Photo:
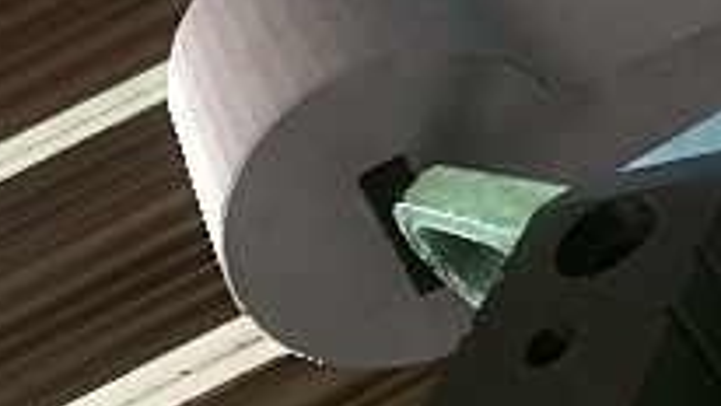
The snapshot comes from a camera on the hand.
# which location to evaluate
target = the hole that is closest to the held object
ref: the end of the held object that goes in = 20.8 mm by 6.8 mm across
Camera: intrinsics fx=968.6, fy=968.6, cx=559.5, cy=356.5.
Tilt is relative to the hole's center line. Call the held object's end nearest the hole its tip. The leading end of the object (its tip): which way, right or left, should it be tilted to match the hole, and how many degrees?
Right, 20°
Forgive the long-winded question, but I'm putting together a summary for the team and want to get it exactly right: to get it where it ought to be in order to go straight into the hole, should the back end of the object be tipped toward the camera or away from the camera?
Away
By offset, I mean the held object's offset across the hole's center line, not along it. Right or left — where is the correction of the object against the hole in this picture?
Left
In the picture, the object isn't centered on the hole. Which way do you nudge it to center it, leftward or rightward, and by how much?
Leftward, 1.3 mm
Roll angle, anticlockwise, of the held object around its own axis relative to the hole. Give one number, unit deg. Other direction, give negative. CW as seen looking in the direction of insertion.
+9
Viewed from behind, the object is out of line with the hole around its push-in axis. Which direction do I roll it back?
Clockwise
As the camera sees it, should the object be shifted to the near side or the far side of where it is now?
the far side
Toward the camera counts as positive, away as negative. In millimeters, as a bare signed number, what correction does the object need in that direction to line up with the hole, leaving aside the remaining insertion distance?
-0.9
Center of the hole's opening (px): (417, 227)
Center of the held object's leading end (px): (433, 234)
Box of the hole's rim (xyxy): [353, 146, 473, 298]
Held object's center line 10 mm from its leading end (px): (475, 247)
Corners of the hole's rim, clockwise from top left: (353, 178), (415, 146), (473, 270), (420, 298)
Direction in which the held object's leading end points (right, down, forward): [-0.59, -0.24, 0.77]
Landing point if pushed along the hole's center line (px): (424, 217)
